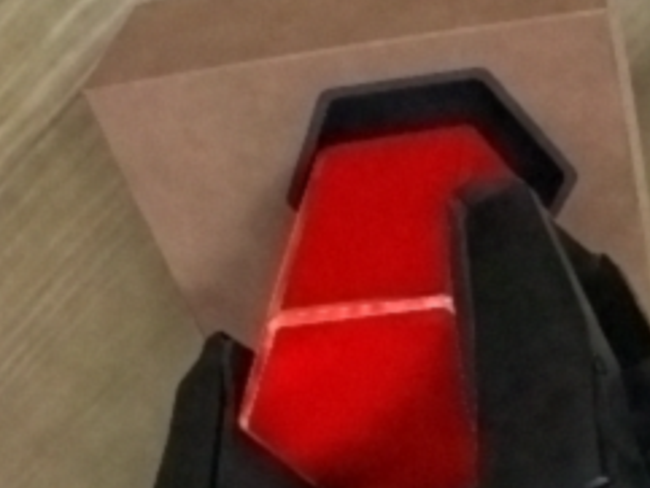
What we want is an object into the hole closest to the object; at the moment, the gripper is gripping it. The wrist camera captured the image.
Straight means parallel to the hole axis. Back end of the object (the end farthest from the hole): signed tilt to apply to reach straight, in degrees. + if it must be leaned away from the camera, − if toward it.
5°

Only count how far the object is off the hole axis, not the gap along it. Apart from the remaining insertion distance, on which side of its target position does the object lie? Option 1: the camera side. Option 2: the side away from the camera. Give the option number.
2
